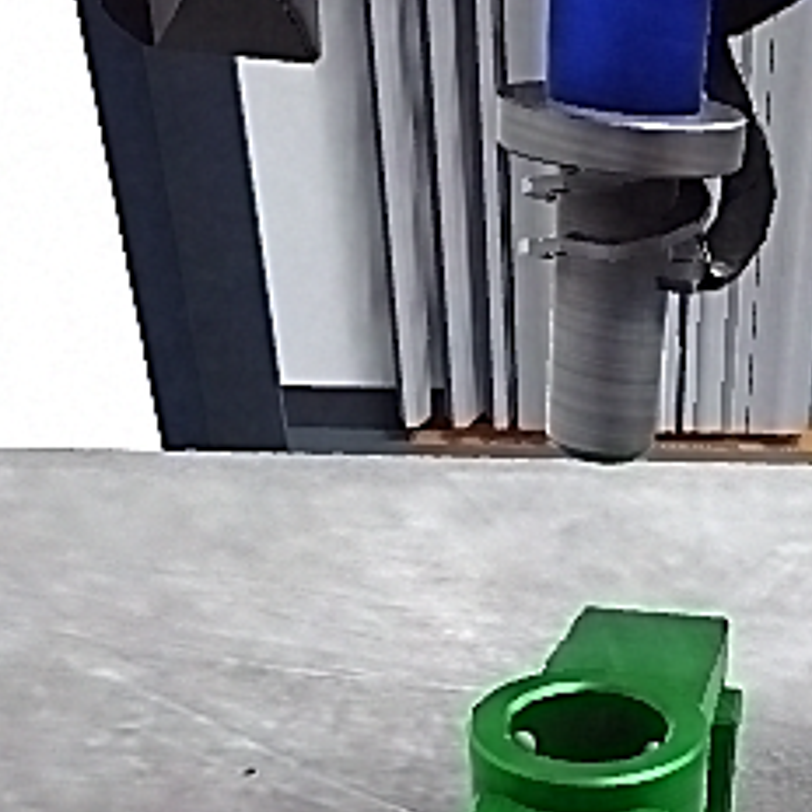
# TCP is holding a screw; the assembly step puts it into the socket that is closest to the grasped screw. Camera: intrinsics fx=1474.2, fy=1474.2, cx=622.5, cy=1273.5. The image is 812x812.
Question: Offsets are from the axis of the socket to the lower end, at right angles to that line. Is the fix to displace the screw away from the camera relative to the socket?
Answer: No

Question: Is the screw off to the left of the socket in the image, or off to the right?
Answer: It's off to the right.

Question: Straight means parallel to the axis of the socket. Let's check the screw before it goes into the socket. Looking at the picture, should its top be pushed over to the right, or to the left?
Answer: Left
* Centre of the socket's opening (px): [588, 721]
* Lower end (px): [599, 450]
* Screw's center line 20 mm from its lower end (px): [614, 232]
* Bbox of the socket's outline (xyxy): [506, 684, 670, 760]
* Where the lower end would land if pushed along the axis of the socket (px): [599, 709]
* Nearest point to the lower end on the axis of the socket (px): [587, 461]
